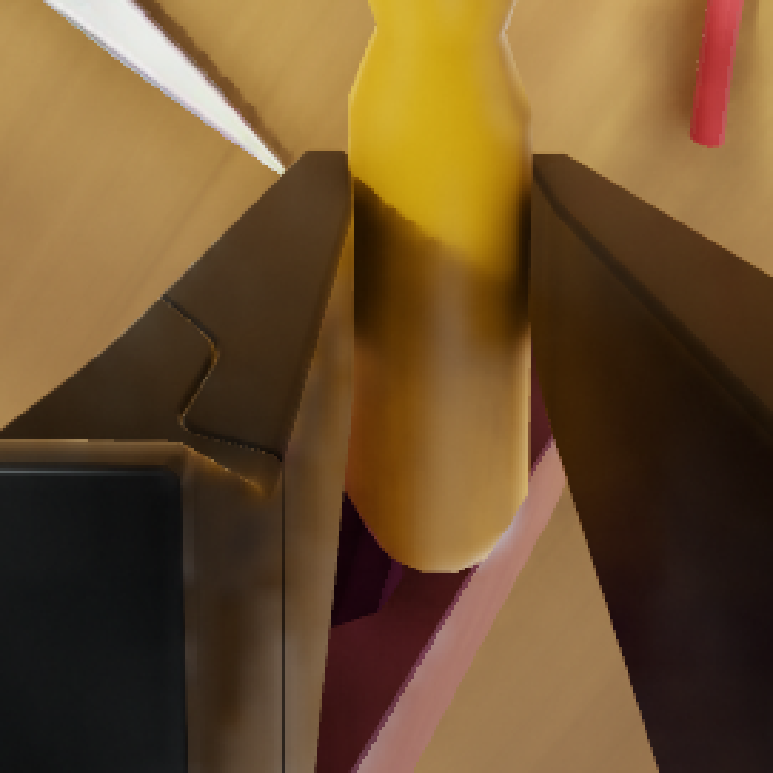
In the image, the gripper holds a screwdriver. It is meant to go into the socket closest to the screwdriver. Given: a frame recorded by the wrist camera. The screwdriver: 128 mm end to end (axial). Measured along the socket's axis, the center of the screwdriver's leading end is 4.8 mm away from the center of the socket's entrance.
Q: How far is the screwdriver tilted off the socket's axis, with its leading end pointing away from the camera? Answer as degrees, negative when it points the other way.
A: -0.2
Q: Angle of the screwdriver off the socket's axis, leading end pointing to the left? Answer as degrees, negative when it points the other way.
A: -13.3
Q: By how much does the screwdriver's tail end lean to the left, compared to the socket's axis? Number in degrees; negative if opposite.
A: 13.3
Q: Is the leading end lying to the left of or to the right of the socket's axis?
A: right
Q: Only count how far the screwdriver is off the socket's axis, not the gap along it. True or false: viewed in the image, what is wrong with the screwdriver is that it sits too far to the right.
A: True
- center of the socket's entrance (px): [305, 534]
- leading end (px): [432, 532]
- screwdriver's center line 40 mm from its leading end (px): [438, 125]
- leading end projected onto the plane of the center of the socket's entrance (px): [420, 573]
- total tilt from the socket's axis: 13.3 degrees
